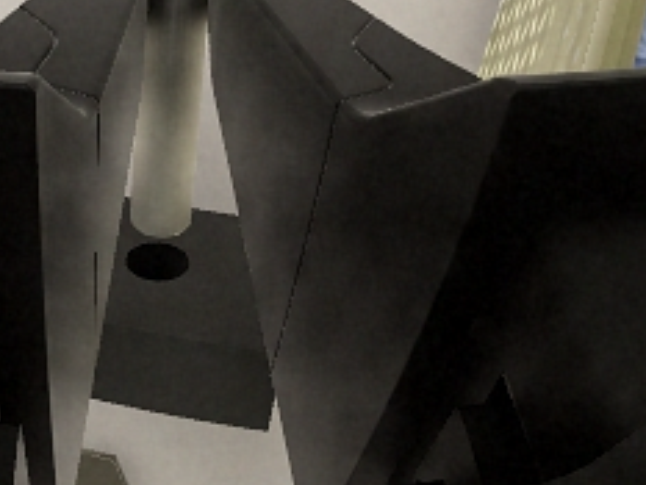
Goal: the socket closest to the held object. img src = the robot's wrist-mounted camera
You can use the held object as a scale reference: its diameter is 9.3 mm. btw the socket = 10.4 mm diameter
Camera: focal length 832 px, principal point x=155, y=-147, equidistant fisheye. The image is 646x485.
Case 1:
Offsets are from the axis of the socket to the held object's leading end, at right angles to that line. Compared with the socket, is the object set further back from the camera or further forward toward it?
Further forward

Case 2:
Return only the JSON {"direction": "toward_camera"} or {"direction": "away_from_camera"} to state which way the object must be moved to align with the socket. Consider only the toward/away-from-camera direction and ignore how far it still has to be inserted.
{"direction": "away_from_camera"}
